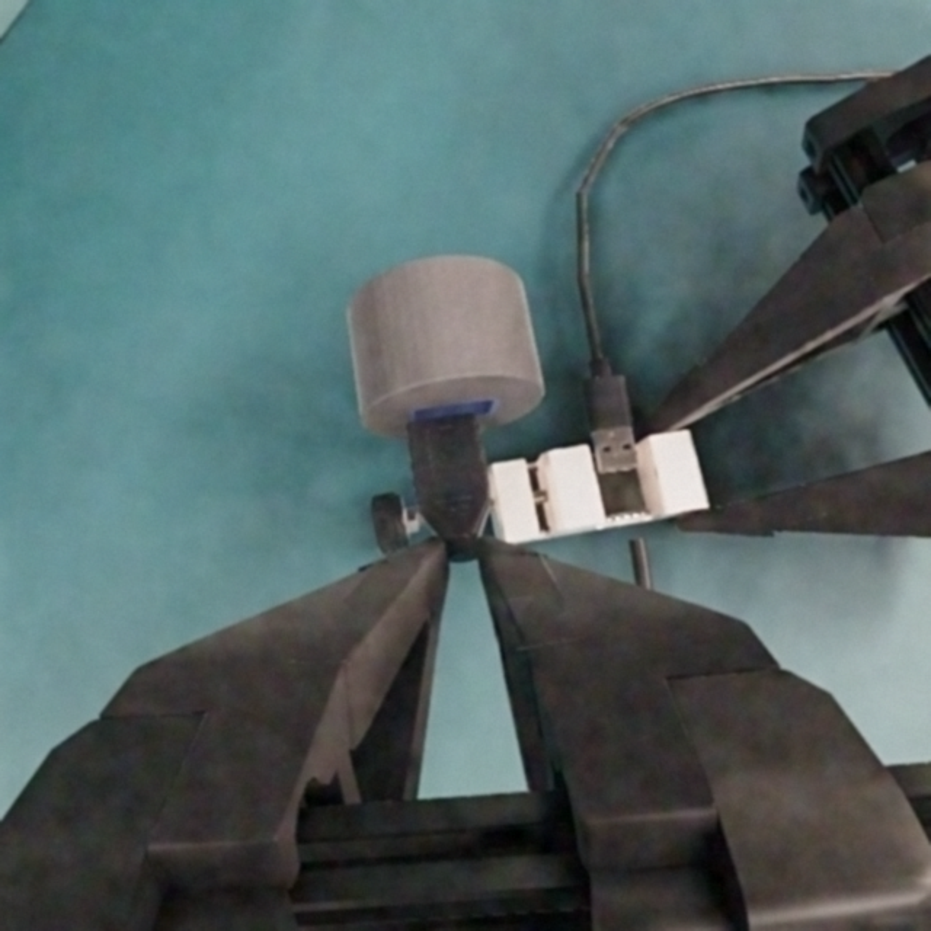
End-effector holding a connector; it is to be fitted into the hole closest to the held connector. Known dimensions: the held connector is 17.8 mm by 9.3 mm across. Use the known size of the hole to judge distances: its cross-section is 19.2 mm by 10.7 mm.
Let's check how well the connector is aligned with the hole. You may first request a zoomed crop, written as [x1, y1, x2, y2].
[340, 320, 590, 570]
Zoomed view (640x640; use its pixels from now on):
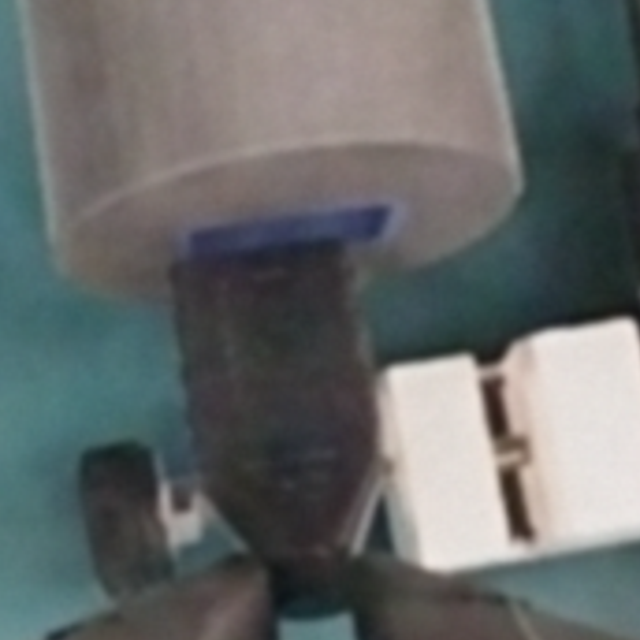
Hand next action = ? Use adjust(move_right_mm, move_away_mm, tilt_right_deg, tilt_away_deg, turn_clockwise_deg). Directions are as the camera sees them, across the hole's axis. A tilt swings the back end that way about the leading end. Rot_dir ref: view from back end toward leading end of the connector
adjust(3.6, -3.9, 0, 11, 2)
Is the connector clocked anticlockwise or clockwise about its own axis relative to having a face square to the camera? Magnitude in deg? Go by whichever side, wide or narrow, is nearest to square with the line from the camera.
Clockwise, 2°
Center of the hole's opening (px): (290, 234)
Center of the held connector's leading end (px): (257, 267)
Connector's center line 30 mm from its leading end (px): (305, 560)
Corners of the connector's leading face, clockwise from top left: (163, 256), (346, 230), (345, 276), (172, 301)
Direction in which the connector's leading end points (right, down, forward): [-0.16, -0.90, 0.41]
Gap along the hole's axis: 1.4 mm
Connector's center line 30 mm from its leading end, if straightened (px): (306, 573)
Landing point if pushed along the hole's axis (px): (255, 253)
